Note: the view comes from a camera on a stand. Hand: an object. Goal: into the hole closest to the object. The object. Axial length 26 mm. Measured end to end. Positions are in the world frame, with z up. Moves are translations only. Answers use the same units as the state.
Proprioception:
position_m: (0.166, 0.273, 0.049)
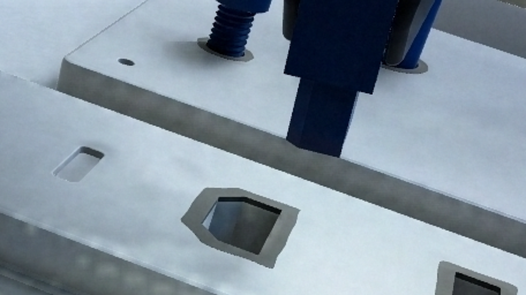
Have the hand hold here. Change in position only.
(0.000, 0.000, 0.000)
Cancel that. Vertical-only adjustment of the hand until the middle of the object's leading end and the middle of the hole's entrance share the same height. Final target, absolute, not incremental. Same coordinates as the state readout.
(0.166, 0.273, 0.032)
